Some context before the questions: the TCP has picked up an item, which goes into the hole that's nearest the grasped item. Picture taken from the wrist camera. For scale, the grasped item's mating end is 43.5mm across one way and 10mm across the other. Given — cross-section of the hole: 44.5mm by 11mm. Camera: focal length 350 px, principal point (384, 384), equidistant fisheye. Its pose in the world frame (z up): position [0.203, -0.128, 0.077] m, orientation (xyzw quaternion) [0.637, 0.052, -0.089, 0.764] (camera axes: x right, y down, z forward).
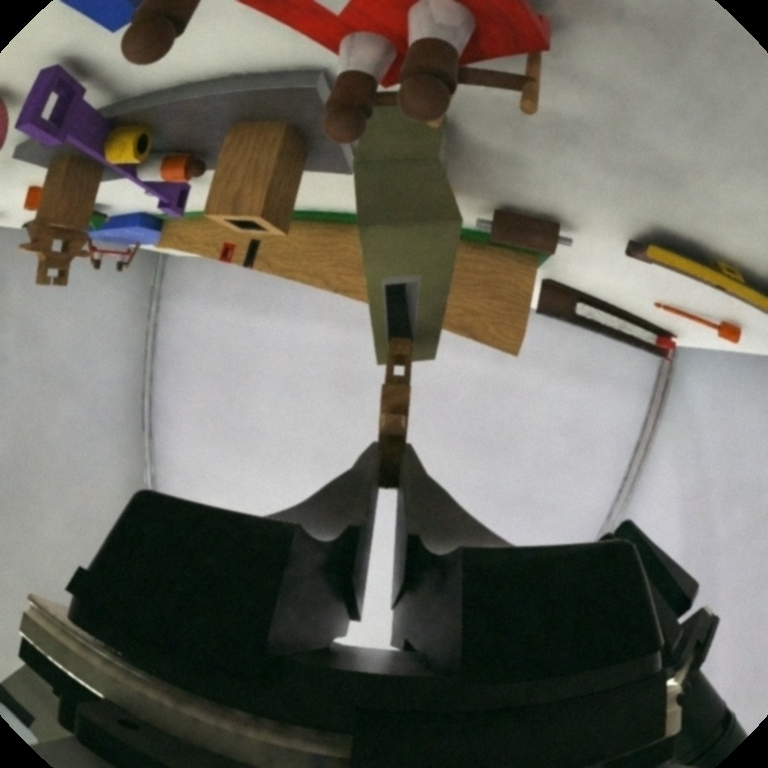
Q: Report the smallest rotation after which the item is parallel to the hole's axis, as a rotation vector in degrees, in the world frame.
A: [-3, 10, -5]
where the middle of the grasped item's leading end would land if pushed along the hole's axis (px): (400, 339)
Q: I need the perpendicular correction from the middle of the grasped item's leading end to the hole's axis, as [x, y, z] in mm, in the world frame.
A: [-1.1, 14.4, -8.7]
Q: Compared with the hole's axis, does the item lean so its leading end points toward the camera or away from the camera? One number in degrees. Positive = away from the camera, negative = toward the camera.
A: -1
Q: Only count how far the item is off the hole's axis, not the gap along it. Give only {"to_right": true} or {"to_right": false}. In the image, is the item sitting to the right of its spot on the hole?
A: {"to_right": false}
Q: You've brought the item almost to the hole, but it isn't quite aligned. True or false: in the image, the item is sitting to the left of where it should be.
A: True
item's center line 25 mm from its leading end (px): (396, 399)
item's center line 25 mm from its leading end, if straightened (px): (408, 398)
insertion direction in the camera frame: [-0.10, -0.93, 0.36]
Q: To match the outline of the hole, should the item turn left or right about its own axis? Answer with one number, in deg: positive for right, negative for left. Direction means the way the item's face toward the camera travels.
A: -1
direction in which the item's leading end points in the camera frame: [0.09, -0.94, 0.32]
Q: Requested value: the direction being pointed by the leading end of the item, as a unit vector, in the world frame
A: [-0.11, -0.49, -0.87]
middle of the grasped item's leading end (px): (401, 343)
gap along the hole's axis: 2 mm
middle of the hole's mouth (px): (401, 318)
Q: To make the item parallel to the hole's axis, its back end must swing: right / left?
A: right
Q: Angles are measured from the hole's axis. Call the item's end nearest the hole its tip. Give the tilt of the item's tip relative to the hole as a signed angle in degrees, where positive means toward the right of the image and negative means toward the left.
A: +11°
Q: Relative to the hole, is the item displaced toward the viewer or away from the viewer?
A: Away from the viewer
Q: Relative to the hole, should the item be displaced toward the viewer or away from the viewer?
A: Toward the viewer
